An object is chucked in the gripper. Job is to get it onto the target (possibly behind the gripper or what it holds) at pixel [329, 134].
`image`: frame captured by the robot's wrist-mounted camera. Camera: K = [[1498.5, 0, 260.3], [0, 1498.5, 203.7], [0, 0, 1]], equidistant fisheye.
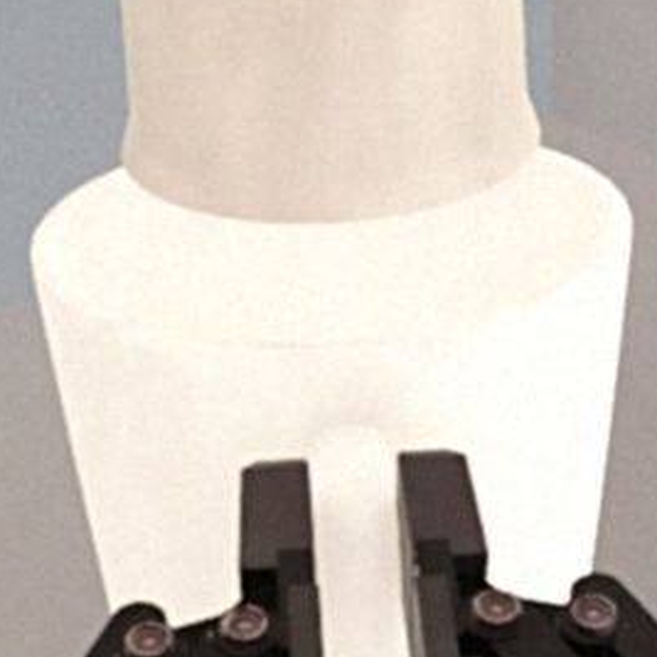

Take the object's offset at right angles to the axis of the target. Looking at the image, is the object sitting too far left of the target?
Yes

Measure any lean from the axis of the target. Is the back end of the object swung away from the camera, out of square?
No
